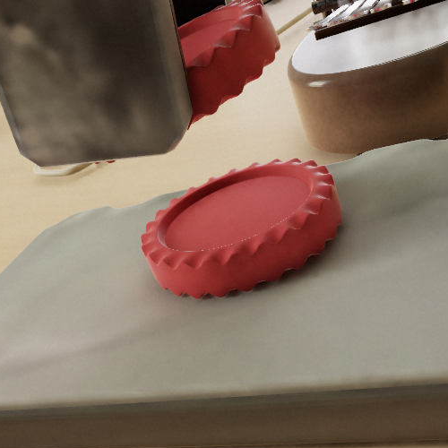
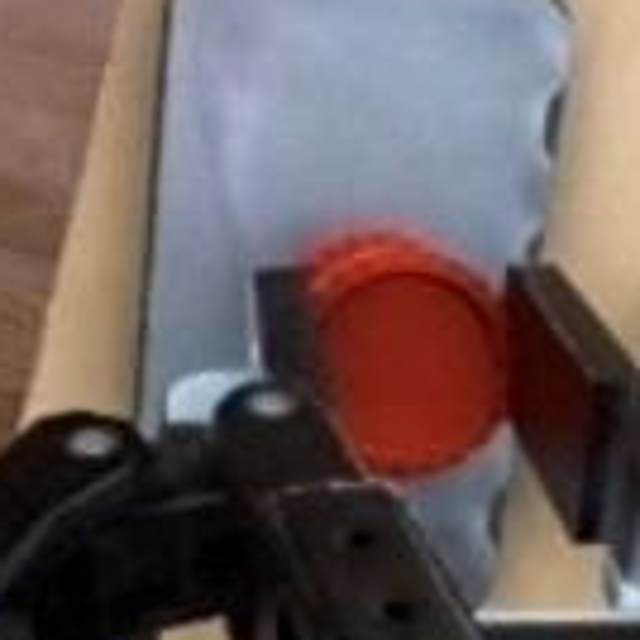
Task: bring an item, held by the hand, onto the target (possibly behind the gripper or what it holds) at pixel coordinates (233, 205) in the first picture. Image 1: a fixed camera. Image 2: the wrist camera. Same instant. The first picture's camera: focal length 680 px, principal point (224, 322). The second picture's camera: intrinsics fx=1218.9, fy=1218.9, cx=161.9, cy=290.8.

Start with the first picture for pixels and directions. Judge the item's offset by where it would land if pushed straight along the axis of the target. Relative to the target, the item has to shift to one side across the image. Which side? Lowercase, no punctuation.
right
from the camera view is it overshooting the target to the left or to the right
to the left
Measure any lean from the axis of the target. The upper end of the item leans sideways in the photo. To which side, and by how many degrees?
Left, 8.8°
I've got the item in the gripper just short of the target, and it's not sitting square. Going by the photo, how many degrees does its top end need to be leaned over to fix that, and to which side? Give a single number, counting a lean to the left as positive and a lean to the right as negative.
-8.8°
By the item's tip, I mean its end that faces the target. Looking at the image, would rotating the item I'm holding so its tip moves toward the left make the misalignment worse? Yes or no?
No
